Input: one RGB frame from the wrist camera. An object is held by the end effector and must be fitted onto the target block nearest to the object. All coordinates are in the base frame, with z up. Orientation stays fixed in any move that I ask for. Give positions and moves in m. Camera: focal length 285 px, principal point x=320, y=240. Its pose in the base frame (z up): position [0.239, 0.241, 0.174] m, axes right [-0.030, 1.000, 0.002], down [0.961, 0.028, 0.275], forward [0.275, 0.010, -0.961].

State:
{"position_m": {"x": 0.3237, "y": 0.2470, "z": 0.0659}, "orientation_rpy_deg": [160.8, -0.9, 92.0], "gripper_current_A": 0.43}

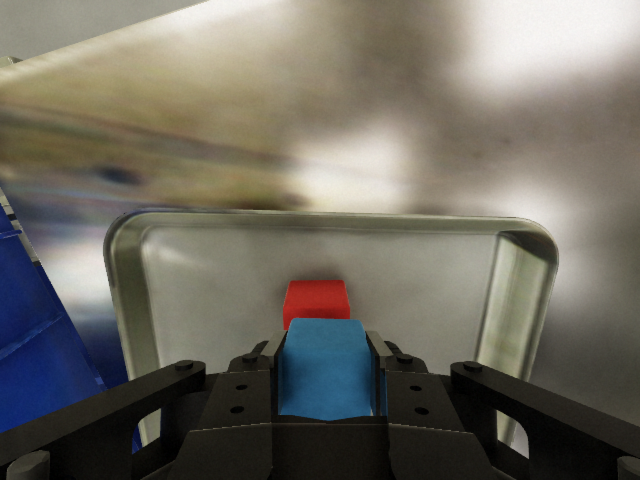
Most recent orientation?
[160.8, -0.9, 92.0]
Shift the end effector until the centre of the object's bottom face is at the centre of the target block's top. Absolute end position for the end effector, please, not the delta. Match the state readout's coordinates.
{"x": 0.3255, "y": 0.2426, "z": 0.0525}
